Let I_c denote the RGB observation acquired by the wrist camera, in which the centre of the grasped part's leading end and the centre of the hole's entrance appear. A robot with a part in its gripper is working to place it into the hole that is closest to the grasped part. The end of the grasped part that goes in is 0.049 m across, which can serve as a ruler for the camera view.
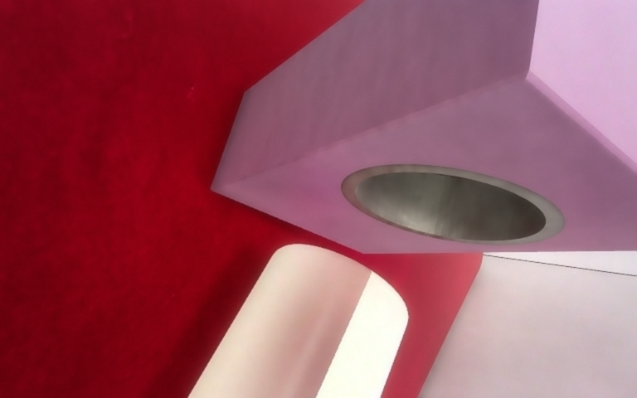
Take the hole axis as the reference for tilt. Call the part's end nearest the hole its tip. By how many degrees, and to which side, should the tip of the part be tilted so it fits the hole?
10° to the left
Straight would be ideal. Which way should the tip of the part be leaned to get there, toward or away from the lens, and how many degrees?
Toward the lens, 17°
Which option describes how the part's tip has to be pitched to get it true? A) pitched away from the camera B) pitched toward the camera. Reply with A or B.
B
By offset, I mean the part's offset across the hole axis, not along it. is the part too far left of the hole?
yes
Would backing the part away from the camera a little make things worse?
Yes
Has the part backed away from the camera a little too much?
Yes
